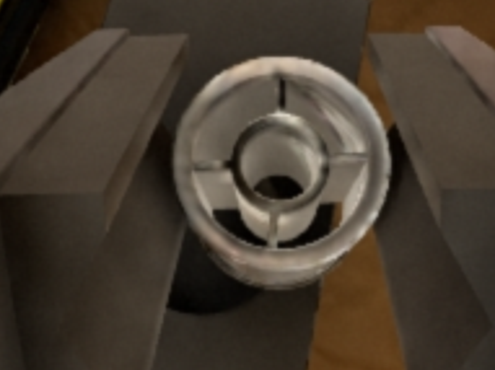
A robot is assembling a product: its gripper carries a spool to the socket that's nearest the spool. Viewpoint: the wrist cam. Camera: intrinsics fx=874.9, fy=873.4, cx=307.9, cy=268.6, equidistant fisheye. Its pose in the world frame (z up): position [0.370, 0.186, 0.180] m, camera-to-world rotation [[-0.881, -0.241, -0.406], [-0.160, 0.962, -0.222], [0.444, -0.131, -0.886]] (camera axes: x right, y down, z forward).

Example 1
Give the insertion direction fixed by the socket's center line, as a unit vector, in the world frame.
[-0.40, 0.00, -0.92]
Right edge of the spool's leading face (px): (362, 197)
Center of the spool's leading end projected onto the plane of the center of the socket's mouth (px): (277, 213)
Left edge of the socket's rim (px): (118, 237)
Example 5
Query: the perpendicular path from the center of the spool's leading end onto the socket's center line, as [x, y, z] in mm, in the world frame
[9.8, 4.7, -4.3]
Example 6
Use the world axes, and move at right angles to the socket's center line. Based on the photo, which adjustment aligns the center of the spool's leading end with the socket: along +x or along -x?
+x
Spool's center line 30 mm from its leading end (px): (279, 166)
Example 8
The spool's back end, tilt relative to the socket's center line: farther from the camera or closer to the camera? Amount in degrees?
Closer, 8°
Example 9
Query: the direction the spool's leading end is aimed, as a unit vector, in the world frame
[-0.38, -0.15, -0.91]
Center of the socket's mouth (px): (202, 230)
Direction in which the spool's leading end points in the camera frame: [-0.04, 0.07, 1.00]
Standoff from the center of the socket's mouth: 0.5 cm
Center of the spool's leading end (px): (277, 204)
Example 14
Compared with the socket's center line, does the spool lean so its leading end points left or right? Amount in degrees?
Right, 1°
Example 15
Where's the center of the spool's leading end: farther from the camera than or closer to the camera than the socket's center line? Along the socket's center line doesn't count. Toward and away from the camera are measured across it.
Farther
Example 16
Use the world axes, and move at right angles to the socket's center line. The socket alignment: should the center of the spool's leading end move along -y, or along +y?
+y
